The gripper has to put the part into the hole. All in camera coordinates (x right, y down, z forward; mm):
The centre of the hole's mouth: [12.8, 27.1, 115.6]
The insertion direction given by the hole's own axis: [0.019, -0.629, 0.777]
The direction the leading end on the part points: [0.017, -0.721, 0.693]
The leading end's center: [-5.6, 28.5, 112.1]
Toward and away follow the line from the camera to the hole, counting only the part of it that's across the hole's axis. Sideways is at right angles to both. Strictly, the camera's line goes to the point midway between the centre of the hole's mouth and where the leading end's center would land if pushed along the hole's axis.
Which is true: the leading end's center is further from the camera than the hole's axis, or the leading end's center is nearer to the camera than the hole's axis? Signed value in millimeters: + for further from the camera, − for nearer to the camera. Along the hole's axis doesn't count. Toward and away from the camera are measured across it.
-1.6
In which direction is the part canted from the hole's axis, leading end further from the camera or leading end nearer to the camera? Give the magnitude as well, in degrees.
nearer, 7 deg
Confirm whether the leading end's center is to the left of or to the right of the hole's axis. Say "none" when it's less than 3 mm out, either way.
left
